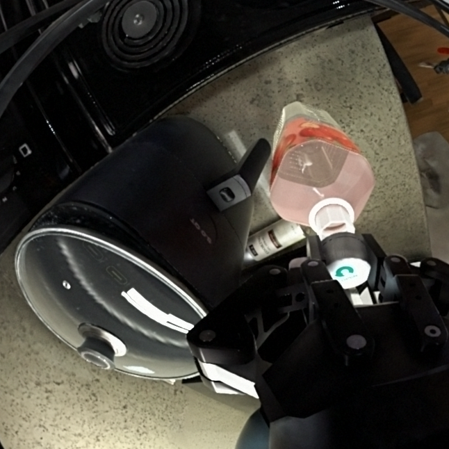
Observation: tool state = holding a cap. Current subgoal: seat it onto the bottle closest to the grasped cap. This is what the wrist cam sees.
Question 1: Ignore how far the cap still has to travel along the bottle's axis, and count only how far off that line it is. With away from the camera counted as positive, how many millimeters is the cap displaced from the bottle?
4.7 mm

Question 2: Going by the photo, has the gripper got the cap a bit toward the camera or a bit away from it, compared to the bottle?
A bit away from the camera, 4.7 mm.

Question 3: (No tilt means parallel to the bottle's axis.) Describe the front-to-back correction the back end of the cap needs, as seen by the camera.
Leaning toward the camera

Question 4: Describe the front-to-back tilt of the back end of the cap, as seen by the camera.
Leaning away from the camera

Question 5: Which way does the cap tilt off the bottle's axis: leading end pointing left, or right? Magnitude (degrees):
4.1° right

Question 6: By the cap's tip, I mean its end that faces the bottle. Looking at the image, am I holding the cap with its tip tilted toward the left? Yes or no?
No
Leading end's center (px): (341, 249)
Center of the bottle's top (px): (336, 235)
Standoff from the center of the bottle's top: 8.9 mm
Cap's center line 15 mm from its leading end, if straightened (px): (345, 265)
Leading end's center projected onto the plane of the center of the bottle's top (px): (338, 240)
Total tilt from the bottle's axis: 6.0°
